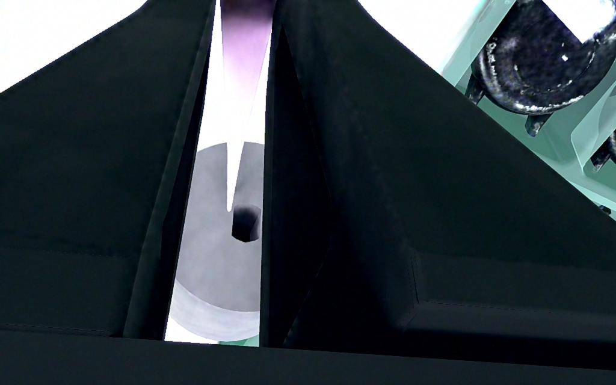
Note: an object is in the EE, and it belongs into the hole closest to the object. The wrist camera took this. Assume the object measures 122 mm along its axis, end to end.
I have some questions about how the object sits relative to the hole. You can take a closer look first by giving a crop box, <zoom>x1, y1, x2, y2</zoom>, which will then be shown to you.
<zoom>140, 120, 300, 280</zoom>
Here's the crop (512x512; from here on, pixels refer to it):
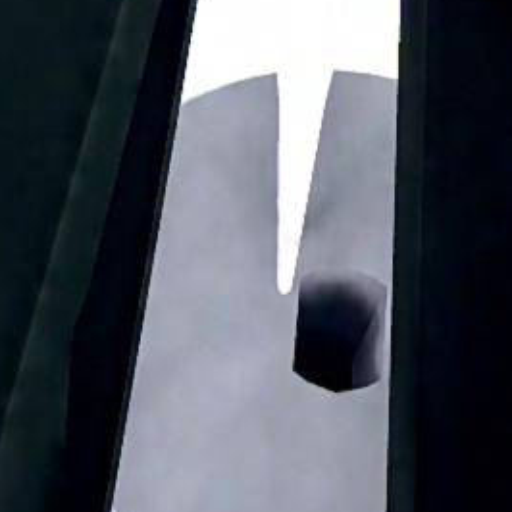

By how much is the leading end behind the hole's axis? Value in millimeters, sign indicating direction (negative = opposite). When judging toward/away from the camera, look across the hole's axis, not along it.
3.2

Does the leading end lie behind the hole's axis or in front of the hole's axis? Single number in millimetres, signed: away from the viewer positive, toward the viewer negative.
3.2

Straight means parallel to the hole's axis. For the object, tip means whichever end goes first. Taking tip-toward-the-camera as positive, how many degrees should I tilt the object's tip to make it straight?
-11 degrees

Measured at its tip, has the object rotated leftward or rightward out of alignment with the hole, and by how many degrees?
Rightward, 8°

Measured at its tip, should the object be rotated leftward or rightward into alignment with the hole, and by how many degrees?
Leftward, 8°

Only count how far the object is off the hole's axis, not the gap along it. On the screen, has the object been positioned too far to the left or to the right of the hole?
It has been positioned too far to the left.
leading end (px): (286, 261)
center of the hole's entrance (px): (340, 329)
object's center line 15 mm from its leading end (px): (297, 142)
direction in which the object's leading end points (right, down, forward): [-0.15, 0.57, 0.81]
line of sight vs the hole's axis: 20 deg

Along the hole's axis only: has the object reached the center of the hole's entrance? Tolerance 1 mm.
yes
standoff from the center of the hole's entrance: 0.9 mm
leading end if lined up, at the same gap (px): (342, 325)
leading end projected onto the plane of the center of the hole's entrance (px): (284, 265)
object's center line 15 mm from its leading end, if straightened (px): (311, 185)
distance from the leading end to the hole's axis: 6.5 mm
